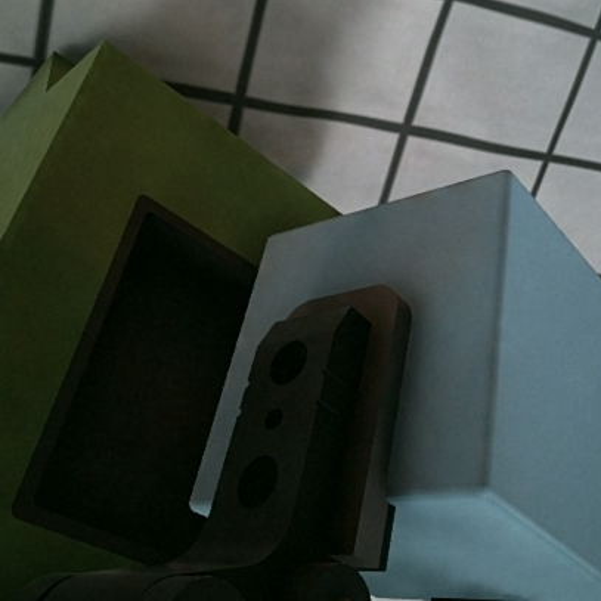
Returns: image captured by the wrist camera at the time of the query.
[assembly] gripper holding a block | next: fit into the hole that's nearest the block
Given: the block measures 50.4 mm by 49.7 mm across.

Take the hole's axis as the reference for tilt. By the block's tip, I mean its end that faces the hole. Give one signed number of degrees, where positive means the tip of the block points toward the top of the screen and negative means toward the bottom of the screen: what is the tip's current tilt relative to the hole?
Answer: 6.0

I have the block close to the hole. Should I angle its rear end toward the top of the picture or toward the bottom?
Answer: Top

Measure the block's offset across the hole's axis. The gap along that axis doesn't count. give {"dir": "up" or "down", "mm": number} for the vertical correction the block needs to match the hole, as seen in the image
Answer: {"dir": "up", "mm": 6.8}

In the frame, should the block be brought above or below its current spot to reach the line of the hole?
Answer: Above

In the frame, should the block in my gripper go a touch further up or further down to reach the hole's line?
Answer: up

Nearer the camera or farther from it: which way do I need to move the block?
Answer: Nearer the camera.

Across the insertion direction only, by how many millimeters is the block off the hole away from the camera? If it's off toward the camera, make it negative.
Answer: +17.3 mm

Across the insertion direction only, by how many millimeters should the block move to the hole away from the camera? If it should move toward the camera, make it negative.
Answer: -17.3 mm

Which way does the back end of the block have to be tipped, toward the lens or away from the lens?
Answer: Toward the lens

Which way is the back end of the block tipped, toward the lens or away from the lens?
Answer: Away from the lens
